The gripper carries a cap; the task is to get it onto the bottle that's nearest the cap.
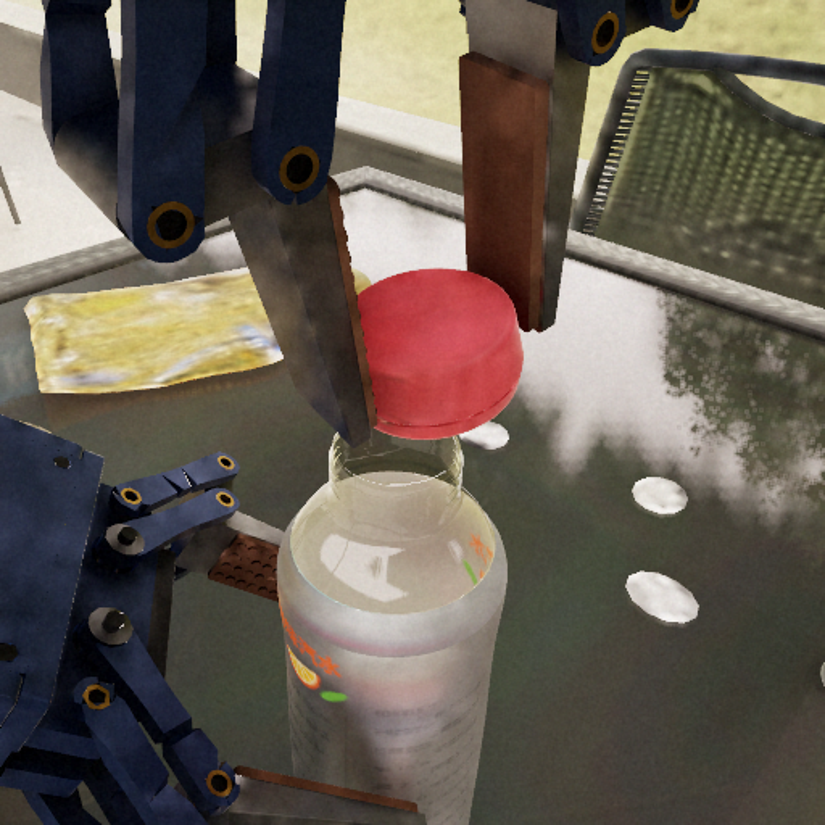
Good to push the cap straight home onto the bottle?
Not yet. Tilt the cap's back end 9° right and 9° away from the camera, pivoting on its leading end. Move the cap 7.5 mm left and 0.7 mm away from the camera. Then slide it straight on.

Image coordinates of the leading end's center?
(433, 382)

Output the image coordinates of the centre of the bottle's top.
(396, 444)

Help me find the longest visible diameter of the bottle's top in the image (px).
128 px

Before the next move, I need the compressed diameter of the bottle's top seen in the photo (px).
76 px

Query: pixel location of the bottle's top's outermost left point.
(332, 441)

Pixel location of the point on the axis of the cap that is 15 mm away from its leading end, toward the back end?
(425, 327)

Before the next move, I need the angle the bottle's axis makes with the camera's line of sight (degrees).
53°

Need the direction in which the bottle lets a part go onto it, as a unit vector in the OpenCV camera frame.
[-0.04, 0.82, 0.56]

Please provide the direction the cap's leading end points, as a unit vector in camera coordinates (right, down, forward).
[0.12, 0.72, 0.68]

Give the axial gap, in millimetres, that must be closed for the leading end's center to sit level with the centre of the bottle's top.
18.1 mm

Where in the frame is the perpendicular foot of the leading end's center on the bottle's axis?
(399, 378)

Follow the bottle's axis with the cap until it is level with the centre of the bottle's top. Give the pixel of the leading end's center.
(428, 448)
